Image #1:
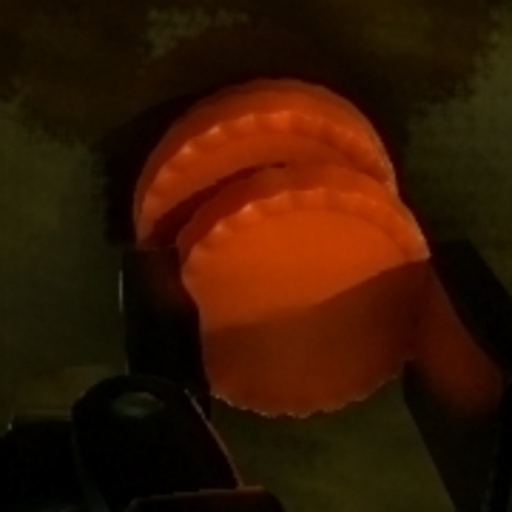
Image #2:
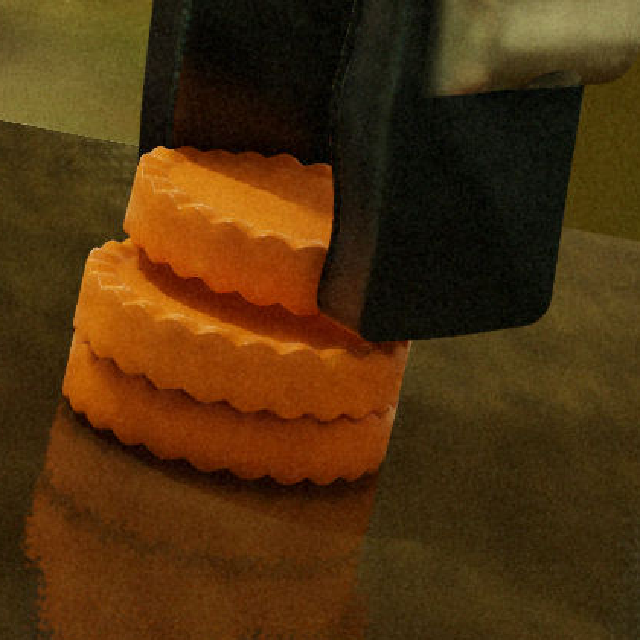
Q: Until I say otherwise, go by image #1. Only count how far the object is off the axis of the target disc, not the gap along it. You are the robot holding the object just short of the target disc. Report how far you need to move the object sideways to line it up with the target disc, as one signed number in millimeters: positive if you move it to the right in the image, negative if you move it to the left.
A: -1.6 mm
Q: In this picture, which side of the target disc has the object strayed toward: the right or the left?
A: It has strayed toward the right.
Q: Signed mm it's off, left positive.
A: -1.6 mm
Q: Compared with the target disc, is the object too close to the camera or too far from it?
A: Too far
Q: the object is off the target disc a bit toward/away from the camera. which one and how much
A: away, 6.1 mm
